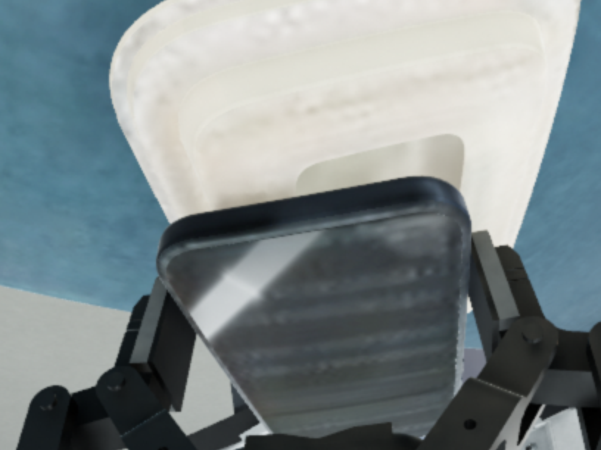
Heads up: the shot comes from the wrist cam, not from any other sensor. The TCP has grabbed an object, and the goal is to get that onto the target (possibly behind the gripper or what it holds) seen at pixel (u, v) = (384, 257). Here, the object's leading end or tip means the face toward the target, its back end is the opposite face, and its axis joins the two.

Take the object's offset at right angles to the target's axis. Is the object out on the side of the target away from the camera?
Yes
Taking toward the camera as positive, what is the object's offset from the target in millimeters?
-30 mm
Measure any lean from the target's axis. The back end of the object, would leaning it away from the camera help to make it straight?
Yes
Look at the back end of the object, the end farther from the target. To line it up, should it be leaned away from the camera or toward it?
Away
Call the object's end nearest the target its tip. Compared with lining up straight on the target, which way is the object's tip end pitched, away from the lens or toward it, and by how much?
Away from the lens, 8°
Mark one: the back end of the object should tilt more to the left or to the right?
right
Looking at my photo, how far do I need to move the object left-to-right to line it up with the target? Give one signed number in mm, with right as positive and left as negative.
+21 mm
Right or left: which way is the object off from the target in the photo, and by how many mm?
Left, 21 mm
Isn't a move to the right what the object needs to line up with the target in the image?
Yes
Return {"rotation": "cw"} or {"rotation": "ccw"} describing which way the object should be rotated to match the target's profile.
{"rotation": "cw"}
